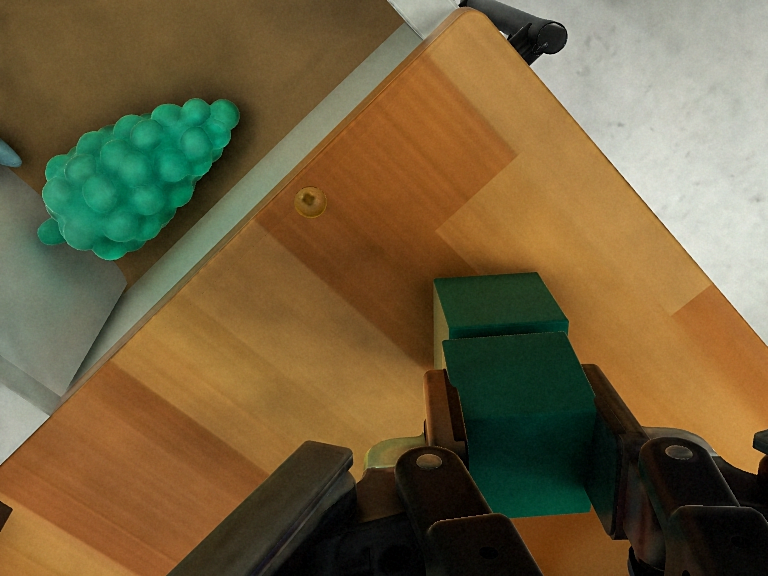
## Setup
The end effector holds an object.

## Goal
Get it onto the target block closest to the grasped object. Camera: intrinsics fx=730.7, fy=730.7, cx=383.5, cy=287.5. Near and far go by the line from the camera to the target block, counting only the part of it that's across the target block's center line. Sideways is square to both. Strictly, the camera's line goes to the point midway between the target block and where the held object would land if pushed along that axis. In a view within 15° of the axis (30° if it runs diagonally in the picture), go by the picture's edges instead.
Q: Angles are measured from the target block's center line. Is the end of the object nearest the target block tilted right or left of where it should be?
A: right

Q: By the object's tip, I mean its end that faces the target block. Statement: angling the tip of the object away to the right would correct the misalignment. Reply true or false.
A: false

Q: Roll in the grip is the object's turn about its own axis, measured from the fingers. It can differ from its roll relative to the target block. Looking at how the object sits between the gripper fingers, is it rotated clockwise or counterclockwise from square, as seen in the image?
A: Counterclockwise

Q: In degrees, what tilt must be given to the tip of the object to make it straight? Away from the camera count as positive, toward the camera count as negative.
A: +3°

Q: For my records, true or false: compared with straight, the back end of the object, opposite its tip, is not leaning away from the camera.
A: False

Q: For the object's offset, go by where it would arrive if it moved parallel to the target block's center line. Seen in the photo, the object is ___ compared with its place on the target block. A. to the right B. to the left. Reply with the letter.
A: B

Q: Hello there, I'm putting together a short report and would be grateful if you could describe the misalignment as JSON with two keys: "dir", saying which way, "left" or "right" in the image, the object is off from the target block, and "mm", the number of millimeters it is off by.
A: {"dir": "left", "mm": 2.0}

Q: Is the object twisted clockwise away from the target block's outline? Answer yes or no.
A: No

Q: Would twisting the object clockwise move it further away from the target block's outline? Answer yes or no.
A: No
